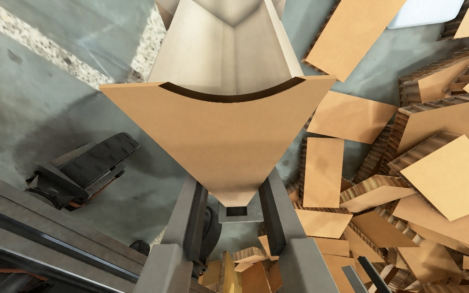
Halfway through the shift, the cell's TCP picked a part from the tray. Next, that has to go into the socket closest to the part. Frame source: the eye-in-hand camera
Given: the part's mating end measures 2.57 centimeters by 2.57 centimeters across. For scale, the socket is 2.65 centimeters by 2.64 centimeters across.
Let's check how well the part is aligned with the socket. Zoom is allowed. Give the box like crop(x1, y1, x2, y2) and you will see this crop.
crop(180, 130, 280, 230)
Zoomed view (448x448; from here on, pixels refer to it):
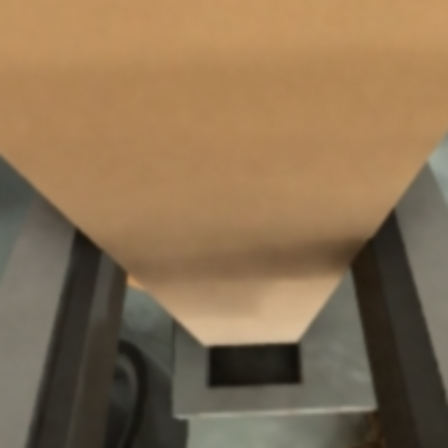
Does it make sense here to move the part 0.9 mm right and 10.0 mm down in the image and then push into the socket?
No. Tilt the part's tail end 4° up in the image, pivoting on its leading end. Then make that move, and push it straight in.
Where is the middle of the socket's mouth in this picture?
(252, 333)
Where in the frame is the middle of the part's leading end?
(249, 295)
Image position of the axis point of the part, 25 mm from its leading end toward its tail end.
(247, 280)
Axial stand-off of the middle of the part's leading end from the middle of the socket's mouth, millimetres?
Can't tell exactly when looking along the axis: about 0 to 18 mm. A look from the side would help.
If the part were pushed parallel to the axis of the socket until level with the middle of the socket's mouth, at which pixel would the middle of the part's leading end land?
(249, 296)
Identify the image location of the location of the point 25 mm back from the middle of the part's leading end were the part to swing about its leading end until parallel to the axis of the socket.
(247, 273)
